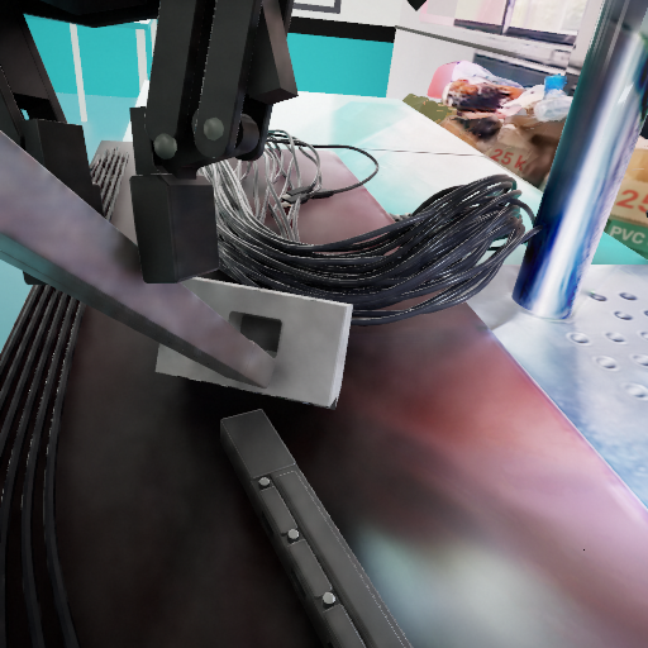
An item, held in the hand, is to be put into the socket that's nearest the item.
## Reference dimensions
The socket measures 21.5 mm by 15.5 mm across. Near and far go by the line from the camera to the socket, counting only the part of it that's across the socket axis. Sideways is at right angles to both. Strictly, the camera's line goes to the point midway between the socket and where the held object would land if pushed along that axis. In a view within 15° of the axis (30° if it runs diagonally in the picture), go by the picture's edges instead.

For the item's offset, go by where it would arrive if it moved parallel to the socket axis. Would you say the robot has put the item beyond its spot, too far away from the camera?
Yes
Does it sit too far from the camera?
Yes.
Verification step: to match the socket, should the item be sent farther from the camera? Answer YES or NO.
NO
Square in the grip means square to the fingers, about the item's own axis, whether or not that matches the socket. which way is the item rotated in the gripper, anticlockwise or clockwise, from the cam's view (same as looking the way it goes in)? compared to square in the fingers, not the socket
clockwise
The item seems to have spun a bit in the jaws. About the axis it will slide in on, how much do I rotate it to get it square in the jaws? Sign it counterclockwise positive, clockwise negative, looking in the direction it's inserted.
12.4°
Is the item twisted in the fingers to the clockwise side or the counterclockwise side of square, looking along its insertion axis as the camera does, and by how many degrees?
the clockwise side, 12.4 degrees
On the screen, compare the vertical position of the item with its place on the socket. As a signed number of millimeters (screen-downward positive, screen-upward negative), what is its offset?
+12.3 mm
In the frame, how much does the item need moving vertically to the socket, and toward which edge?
12.3 mm, toward the top edge
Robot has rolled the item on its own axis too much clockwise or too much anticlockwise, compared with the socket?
clockwise
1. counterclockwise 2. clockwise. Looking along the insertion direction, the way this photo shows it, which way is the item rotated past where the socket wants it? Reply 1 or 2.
2
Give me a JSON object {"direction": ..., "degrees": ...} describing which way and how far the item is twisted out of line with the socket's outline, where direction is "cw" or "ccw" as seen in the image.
{"direction": "cw", "degrees": 4.9}
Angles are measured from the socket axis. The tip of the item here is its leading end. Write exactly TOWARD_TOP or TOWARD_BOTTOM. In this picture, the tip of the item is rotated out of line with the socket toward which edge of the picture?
TOWARD_BOTTOM
